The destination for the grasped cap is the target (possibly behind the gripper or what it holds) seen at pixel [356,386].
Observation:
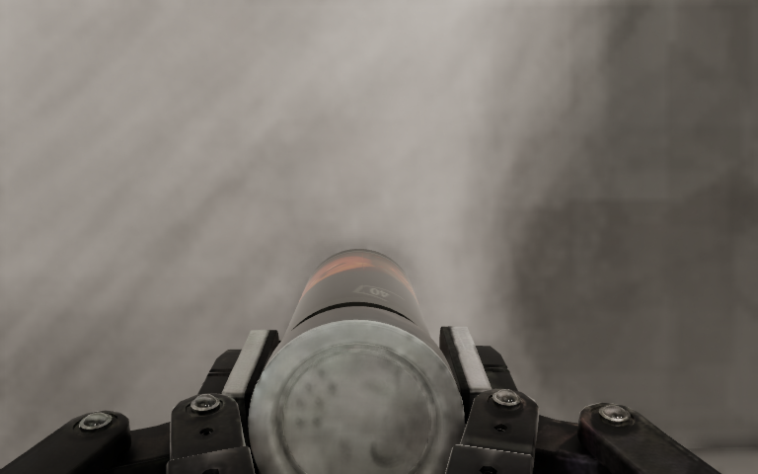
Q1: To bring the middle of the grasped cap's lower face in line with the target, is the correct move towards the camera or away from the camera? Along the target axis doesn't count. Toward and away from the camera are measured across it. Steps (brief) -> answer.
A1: Leading end at (357, 402), target at (356, 386)
Gap along the axis ≈ 18.5 mm
Pushed straight on, it lands at (358, 372)
Its miss has a component of 14.2 px towards the camera
Scale that way ≈ 4.14 px/mm
Offset = 14.2 / 4.14 = 3.4 mm
Final answer: away

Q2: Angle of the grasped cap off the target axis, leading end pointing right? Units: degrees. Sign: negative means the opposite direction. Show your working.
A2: Leading end at (357, 402)
10 mm back along its center line: (356, 422)
If it were straight, that would be at (357, 423)
The difference has a component of 0.6 px left
At about 5.28 px/mm, that's 0.6 / 5.28 = 0.1 mm
Its rear end leans asin(0.1 / 10) = 1° that way, so its leading end points right
Final answer: +1

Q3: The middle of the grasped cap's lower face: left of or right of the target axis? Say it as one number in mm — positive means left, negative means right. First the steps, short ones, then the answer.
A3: Leading end at (357, 402), target at (356, 386)
Gap along the axis ≈ 18.5 mm
Pushed straight on, it lands at (358, 372)
Its miss has a component of 1.5 px right
Scale that way ≈ 4.31 px/mm
Offset = 1.5 / 4.31 = 0.3 mm
Final answer: -0.3

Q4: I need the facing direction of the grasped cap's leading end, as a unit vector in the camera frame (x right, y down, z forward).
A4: [-0.01, -0.12, 0.99]

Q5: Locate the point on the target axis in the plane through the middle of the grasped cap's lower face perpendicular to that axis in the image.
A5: (355, 418)
